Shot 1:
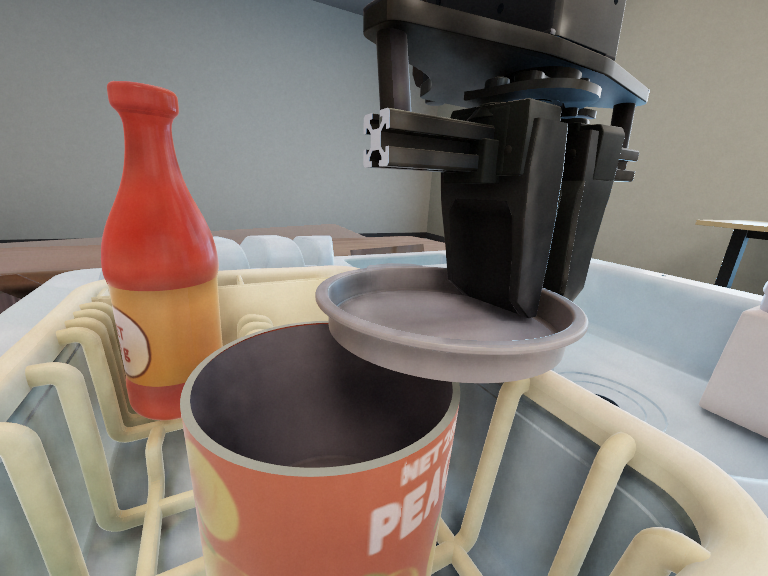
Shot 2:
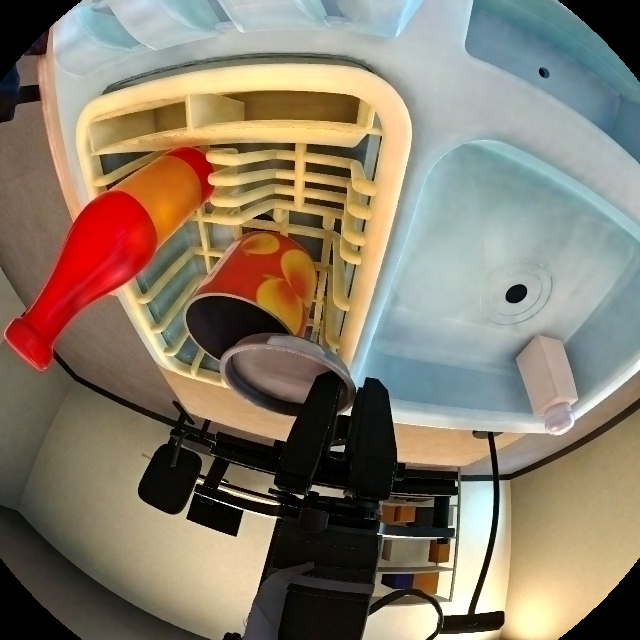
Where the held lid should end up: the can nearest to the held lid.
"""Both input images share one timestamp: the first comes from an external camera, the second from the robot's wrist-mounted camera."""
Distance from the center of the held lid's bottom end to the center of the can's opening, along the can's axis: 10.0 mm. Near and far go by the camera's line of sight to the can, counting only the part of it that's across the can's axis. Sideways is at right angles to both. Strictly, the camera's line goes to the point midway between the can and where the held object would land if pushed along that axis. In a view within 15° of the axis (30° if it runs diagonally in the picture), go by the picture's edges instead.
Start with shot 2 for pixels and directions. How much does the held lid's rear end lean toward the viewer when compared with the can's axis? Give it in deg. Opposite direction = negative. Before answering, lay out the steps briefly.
If it were straight, the held lid would be seen about 60° from end-on
It's seen about 59° from end-on
Its rear end leans 60 - 59 = 1° toward the viewer, so its leading end points away from the viewer
Answer: 1
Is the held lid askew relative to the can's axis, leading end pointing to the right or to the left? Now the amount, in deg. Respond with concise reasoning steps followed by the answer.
Leading end at (289, 373)
10 mm back along its center line: (284, 391)
If it were straight, that would be at (284, 391)
The difference has a component of 0.1 px to the right
At about 2.16 px/mm, that's 0.1 / 2.16 = 0.0 mm
Its rear end leans asin(0.0 / 10) = 0° that way
Answer: 0°
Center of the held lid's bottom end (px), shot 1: (440, 323)
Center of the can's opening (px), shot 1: (329, 371)
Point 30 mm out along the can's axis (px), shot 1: (330, 250)
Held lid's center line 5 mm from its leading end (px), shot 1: (442, 305)
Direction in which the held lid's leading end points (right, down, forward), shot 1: [-0.06, 0.96, 0.27]
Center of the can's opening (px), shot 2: (238, 339)
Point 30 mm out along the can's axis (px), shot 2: (216, 390)
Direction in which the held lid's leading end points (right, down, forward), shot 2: [0.16, -0.71, 0.69]
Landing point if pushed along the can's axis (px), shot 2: (294, 357)
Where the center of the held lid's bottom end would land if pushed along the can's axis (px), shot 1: (436, 357)
